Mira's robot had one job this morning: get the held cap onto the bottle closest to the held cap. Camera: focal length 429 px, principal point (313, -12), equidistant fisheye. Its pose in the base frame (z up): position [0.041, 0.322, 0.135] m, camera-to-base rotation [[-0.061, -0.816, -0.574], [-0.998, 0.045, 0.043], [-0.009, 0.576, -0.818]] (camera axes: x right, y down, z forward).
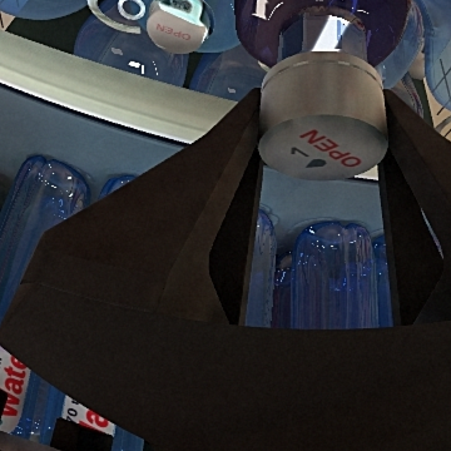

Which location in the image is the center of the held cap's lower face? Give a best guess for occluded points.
(322, 91)
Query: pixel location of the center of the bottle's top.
(322, 81)
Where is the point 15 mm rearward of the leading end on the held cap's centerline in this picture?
(322, 138)
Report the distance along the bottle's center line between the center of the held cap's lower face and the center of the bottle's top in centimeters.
0.5 cm
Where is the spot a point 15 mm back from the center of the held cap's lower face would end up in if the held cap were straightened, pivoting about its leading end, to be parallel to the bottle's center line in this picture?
(322, 137)
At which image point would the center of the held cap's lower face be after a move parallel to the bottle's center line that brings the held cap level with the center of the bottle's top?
(321, 76)
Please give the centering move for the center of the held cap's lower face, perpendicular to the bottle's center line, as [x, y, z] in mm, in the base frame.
[-2.0, -0.1, 0.0]
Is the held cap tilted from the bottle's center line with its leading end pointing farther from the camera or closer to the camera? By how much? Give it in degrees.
closer, 2°
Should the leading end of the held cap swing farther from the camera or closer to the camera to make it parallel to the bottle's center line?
farther
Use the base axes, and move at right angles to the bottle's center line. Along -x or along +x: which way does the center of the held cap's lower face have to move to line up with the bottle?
-x
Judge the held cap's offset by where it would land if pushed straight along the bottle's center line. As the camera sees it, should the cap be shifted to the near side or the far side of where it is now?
the far side
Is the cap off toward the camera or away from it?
toward
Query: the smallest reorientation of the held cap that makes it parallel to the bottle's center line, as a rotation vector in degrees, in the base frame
[0, 2, 0]
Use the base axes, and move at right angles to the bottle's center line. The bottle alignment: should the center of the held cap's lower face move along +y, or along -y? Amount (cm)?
0.0 cm
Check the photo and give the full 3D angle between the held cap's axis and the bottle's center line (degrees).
2°
